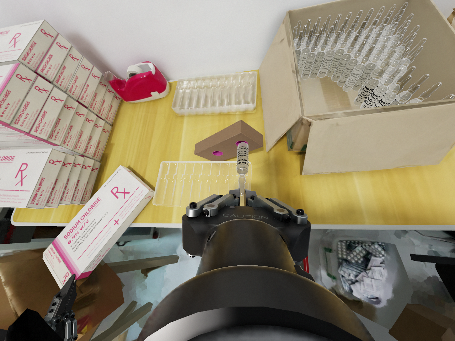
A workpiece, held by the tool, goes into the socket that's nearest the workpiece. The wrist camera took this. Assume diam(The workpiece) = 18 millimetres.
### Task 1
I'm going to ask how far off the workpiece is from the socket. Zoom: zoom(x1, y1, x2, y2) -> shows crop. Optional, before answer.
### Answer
zoom(200, 110, 300, 210)
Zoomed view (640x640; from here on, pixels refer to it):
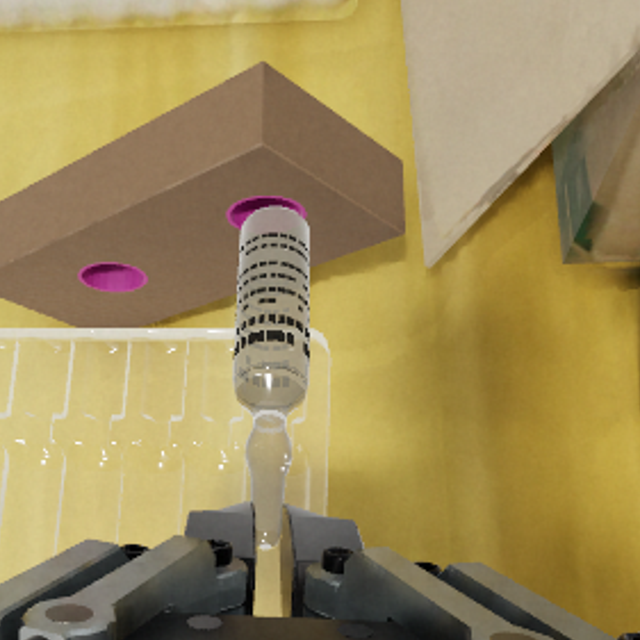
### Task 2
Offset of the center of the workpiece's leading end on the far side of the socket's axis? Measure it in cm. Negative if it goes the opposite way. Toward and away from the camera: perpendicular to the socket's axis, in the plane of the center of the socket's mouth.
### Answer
-0.18
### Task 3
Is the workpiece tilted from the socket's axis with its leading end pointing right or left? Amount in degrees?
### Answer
Right, 1.0 deg
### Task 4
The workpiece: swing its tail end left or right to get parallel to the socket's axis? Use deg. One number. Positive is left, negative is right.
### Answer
-1.0
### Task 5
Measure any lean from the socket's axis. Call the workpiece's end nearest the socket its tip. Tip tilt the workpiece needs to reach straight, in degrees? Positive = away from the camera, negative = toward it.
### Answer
-17.9°
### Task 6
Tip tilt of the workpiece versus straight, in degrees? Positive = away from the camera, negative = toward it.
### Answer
+17.9°
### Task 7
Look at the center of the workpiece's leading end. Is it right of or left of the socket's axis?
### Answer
Right
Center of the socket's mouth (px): (266, 215)
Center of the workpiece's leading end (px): (275, 228)
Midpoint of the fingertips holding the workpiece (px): (265, 513)
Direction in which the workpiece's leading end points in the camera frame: [0.08, -0.80, 0.60]
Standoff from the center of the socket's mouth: 0.49 cm
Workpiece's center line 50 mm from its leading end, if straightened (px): (274, 411)
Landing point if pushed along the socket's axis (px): (275, 212)
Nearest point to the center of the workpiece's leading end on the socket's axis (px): (266, 232)
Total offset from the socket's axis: 0.29 cm
